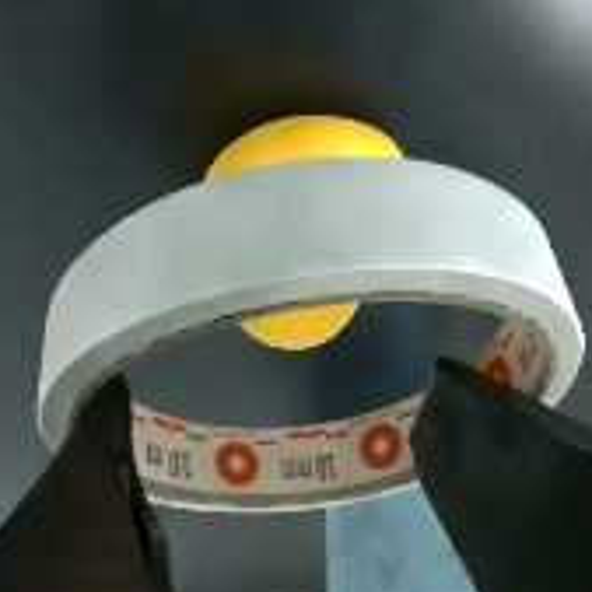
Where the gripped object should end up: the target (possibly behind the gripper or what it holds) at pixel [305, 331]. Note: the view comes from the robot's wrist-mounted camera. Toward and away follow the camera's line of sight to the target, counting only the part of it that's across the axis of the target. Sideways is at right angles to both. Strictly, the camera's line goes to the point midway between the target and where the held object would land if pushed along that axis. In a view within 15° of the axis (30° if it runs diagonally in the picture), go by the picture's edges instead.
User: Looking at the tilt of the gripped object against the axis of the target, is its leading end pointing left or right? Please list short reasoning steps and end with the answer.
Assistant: Leading end at (304, 337)
10 mm back along its center line: (311, 389)
If it were straight, that would be at (315, 385)
The difference has a component of 5.2 px left
At about 5.99 px/mm, that's 5.2 / 5.99 = 0.9 mm
Its rear end leans asin(0.9 / 10) = 5° that way, so its leading end points right
Answer: Right
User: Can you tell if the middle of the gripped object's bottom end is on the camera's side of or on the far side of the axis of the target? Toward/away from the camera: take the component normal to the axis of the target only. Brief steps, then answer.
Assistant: Leading end at (304, 337), target at (305, 331)
Gap along the axis ≈ 5.8 mm
Pushed straight on, it lands at (298, 312)
Its miss has a component of 20.8 px towards the camera
Scale that way ≈ 3.26 px/mm
Offset = 20.8 / 3.26 = 6.4 mm
Answer: Camera's side
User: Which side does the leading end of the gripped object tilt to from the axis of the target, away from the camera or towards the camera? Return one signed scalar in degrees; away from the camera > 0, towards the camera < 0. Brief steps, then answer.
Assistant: Leading end at (304, 337)
10 mm back along its center line: (311, 389)
If it were straight, that would be at (315, 385)
The difference has a component of 2.6 px away from the camera
At about 3.1 px/mm, that's 2.6 / 3.1 = 0.8 mm
Its rear end leans asin(0.8 / 10) = 5° that way, so its leading end points towards the camera
Answer: -5
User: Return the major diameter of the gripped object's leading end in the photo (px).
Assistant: 507 px
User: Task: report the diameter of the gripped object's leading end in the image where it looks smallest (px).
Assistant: 281 px
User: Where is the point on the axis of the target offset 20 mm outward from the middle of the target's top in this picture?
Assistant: (327, 424)
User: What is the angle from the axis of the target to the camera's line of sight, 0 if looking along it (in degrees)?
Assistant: 54 degrees
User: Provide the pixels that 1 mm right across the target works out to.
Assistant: 5.3
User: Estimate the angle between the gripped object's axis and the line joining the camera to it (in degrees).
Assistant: 60 degrees
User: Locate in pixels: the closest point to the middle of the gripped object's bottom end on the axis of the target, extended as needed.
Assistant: (311, 356)
